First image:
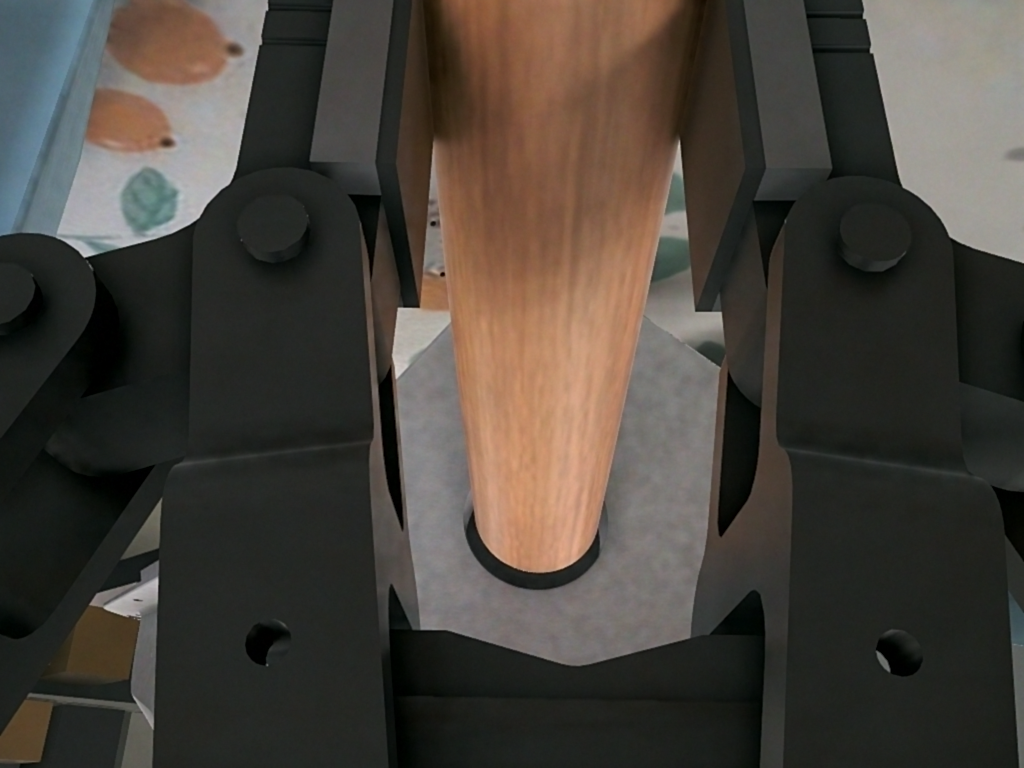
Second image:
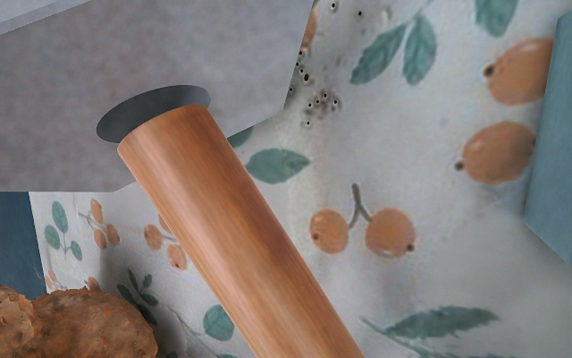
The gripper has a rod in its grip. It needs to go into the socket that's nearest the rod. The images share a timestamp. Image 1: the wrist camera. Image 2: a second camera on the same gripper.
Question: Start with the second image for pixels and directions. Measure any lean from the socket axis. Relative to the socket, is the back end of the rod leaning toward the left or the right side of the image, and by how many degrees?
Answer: Toward the right side, 6 degrees
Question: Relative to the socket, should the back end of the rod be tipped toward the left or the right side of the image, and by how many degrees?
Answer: Toward the left side, 6 degrees
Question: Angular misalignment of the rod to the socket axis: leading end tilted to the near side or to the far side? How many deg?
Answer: near side, 4 degrees
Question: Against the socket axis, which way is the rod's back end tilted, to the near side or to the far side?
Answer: far side
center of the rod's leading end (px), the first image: [536, 514]
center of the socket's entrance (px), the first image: [535, 518]
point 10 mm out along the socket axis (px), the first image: [537, 504]
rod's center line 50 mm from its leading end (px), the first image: [543, 387]
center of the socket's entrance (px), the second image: [159, 117]
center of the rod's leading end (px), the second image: [165, 129]
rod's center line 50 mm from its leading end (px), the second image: [261, 276]
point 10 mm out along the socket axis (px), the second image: [175, 149]
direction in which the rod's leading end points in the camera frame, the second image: [-0.52, -0.85, -0.09]
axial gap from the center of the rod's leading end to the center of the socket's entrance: 3.8 mm
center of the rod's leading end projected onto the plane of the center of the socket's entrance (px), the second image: [158, 117]
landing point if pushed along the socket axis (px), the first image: [536, 519]
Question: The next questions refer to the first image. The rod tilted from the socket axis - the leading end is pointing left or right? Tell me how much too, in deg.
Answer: right, 2 degrees
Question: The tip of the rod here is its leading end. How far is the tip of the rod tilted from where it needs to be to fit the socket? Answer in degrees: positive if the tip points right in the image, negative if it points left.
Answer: +2°
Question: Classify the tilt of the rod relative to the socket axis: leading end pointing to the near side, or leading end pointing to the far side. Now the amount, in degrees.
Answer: near side, 7 degrees
